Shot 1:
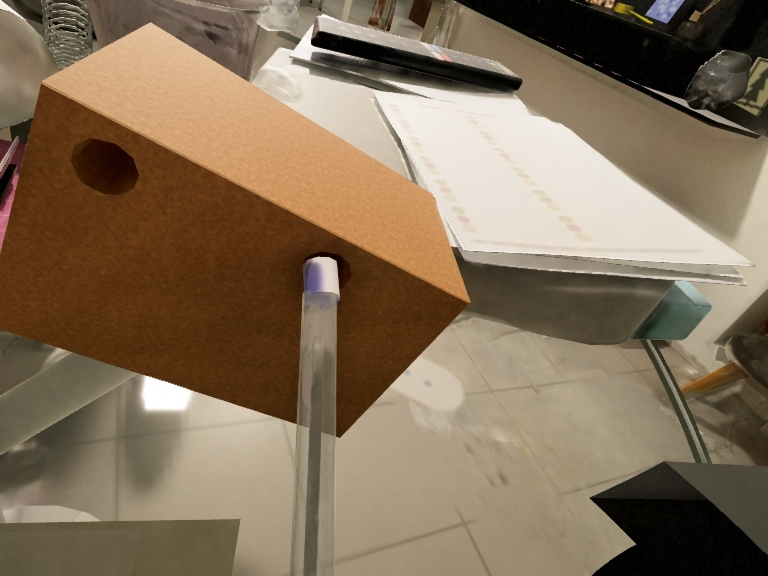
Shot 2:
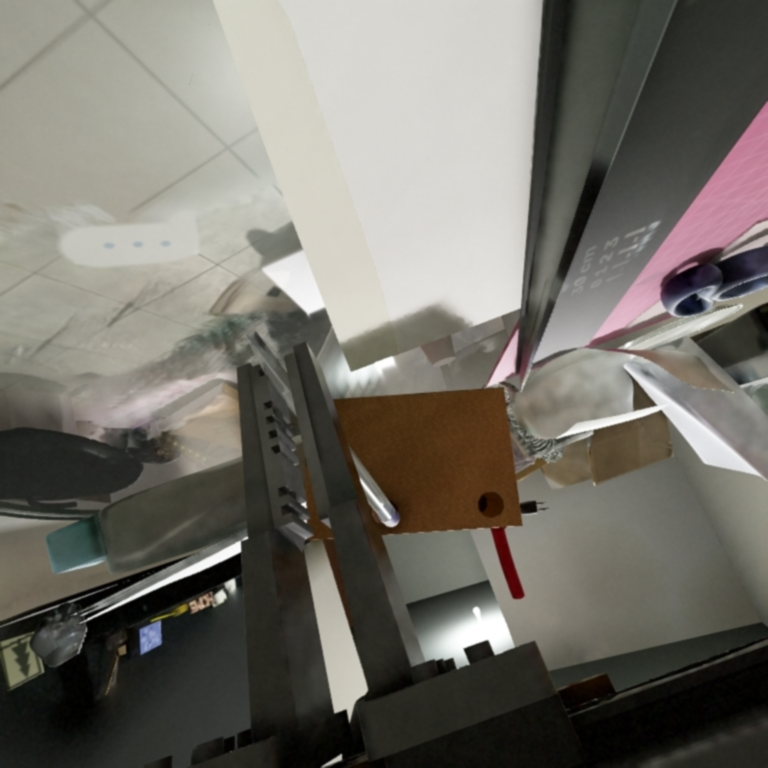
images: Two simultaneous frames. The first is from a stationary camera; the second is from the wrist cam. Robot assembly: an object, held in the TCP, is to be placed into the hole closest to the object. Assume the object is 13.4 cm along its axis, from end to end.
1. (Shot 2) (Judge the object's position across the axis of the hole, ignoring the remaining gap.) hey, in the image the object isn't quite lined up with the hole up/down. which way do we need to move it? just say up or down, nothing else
up

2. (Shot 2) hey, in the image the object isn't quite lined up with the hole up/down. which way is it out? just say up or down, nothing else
down

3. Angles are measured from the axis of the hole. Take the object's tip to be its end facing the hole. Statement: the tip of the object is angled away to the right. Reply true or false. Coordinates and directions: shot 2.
true

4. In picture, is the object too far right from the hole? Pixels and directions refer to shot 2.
Yes

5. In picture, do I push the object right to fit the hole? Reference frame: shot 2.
No

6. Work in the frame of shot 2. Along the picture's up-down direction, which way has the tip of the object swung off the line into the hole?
Downward

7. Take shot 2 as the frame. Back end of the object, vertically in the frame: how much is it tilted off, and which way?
20°, up
